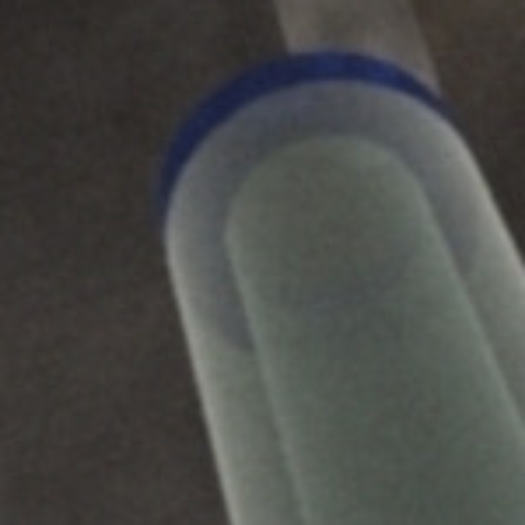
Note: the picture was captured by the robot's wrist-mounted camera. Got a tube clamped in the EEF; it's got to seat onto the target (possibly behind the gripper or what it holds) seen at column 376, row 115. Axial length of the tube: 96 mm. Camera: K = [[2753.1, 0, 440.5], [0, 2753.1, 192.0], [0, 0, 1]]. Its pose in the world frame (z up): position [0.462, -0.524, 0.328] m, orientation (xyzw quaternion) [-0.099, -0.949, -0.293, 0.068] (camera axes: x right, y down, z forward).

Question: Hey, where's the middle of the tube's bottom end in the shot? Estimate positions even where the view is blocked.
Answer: (315, 194)

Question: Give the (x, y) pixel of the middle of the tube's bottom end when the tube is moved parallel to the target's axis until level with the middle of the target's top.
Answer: (300, 140)

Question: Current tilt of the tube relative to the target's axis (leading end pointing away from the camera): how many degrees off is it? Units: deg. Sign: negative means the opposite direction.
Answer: 5

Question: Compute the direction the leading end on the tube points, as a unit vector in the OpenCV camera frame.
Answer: [-0.20, -0.46, 0.87]

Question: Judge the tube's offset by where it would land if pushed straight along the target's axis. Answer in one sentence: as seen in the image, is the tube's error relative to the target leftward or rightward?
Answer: Its error is leftward.

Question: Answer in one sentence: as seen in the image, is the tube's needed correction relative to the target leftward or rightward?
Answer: Its needed correction is rightward.

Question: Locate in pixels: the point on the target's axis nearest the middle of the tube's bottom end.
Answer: (393, 168)

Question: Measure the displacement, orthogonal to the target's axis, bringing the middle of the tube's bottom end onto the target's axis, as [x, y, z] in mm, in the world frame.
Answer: [-7.3, -0.8, 0.0]

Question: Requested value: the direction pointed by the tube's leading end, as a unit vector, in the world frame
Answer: [0.03, 0.10, -0.99]

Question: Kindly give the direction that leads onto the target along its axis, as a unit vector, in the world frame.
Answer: [0.00, 0.00, -1.00]
